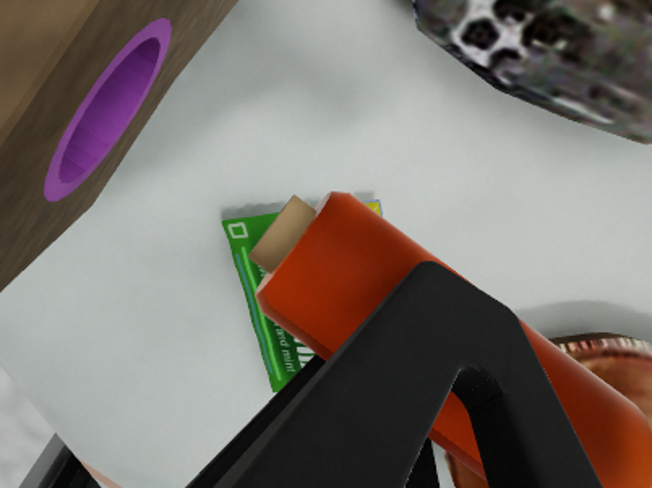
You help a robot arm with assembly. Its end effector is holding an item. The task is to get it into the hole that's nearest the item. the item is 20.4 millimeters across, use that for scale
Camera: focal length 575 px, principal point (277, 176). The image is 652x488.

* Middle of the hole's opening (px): (112, 111)
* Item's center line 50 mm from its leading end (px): (561, 441)
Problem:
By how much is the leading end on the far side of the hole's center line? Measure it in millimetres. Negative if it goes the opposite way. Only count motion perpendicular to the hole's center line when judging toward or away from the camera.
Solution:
2.5
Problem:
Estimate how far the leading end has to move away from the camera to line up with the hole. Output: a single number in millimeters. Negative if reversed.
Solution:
-2.5
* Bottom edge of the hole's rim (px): (64, 184)
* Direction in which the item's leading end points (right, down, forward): [-0.80, -0.60, 0.02]
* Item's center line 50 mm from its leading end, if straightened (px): (559, 407)
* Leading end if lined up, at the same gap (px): (278, 216)
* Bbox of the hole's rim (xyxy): [58, 37, 160, 183]
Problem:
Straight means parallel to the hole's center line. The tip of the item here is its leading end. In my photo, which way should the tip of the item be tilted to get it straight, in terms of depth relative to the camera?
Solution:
Toward the camera
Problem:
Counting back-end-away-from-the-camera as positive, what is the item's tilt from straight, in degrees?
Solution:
-5 degrees
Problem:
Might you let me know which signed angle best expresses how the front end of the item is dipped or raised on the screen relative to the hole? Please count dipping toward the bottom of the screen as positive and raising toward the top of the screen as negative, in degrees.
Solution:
-4°
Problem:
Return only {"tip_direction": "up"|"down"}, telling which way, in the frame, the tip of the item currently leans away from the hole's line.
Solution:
{"tip_direction": "up"}
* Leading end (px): (270, 225)
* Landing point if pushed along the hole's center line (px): (109, 123)
